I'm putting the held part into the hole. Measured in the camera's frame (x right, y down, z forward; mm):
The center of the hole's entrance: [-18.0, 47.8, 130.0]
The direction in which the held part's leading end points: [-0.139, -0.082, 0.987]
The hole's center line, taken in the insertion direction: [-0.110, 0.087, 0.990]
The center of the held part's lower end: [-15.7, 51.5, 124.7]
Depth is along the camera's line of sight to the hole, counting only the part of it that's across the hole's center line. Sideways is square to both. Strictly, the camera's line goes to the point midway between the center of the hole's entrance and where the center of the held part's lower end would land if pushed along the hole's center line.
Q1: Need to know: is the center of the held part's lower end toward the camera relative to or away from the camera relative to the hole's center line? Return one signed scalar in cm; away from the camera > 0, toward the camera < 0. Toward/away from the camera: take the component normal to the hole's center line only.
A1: 0.4
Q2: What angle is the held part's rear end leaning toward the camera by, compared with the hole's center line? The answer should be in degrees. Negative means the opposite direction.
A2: -10
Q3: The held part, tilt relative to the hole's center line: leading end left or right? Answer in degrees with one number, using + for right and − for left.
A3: -2
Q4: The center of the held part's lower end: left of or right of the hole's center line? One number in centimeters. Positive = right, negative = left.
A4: 0.2
